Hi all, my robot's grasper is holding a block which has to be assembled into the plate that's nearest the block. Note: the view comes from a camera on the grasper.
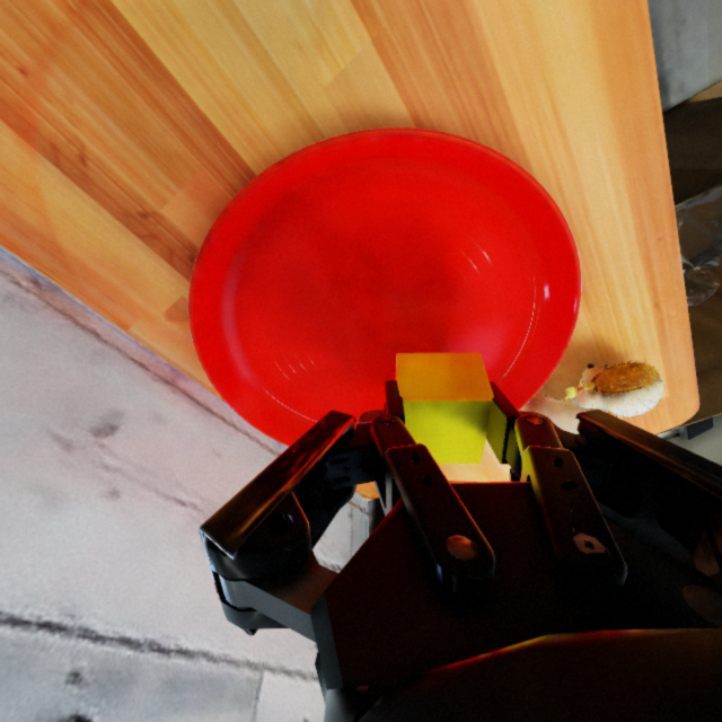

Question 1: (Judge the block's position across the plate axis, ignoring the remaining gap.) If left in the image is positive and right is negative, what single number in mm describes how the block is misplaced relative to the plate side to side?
-20.7 mm
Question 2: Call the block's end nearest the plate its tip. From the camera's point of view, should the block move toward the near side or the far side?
Toward the near side.
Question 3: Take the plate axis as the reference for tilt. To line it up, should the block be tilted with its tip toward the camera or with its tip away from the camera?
Tilt it 8° with its tip toward the camera.
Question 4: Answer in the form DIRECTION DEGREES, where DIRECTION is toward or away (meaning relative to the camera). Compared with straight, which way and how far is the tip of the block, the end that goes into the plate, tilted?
away 8
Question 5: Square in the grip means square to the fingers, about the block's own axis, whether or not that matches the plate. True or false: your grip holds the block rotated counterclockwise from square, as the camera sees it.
False
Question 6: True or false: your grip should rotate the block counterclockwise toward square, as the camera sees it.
True
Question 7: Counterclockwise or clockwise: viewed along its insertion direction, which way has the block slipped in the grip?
It has slipped clockwise in the grip.
